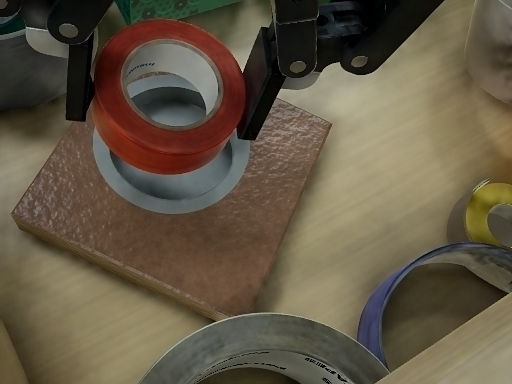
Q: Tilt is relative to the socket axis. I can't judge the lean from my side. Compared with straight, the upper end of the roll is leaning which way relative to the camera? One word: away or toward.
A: toward
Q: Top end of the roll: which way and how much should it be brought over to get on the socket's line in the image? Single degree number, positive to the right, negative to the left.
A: -7°
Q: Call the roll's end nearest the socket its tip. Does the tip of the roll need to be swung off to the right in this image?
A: Yes.
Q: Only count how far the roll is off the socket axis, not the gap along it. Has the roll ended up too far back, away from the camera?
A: No
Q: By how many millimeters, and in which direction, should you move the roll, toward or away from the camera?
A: 3.6 mm away from the camera
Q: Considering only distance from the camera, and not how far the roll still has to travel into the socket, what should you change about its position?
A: Move it farther from the camera
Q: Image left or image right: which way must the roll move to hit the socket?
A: Image right
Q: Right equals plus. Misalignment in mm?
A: -4.5 mm
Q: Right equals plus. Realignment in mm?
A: 4.5 mm
